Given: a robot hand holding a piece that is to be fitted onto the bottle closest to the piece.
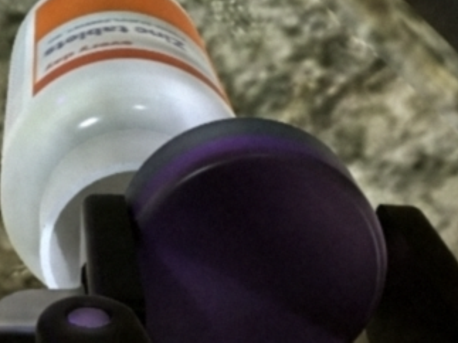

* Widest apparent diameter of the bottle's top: 196 px
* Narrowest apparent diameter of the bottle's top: 175 px
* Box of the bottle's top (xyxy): [41, 162, 236, 337]
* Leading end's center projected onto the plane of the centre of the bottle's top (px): [225, 194]
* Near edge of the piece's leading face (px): [211, 119]
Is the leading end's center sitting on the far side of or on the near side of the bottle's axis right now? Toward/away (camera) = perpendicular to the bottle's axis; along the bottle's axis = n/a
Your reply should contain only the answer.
Near side
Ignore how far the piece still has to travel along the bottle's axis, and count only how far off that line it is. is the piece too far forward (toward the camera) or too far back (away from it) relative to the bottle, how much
too far forward, 6.8 mm
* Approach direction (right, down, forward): [-0.01, -0.27, 0.96]
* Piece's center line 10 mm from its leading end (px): [250, 263]
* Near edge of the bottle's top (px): [113, 164]
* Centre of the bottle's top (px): [137, 252]
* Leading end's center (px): [239, 232]
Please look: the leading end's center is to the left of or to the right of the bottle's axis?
Right
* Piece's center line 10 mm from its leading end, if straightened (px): [250, 264]
